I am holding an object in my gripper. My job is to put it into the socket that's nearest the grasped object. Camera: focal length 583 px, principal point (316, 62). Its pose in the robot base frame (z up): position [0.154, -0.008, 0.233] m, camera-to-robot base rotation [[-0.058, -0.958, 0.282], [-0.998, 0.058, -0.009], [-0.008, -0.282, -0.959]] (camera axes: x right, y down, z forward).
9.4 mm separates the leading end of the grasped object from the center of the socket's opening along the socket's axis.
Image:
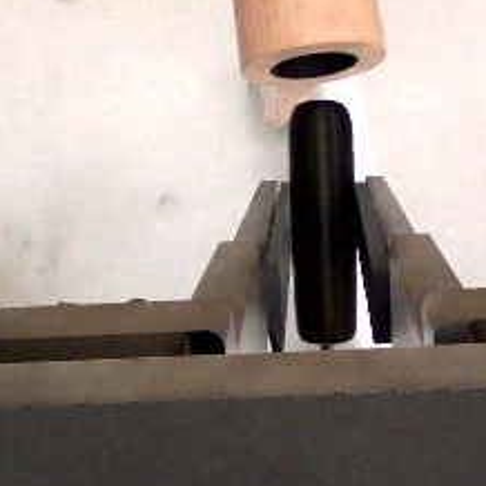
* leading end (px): (319, 103)
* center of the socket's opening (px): (314, 66)
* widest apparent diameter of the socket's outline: 84 px
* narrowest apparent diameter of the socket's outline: 23 px
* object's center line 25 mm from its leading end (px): (322, 208)
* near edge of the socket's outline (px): (312, 54)
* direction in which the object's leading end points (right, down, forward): [-0.03, -0.96, 0.27]
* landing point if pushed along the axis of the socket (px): (314, 66)
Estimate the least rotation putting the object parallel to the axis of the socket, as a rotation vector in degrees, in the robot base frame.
[0, 1, 6]
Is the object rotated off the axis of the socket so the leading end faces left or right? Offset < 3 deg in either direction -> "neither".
right
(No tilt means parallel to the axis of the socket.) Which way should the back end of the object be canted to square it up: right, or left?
It should be canted right.
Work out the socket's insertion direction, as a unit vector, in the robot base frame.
[1.00, 0.08, 0.00]
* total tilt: 6 deg
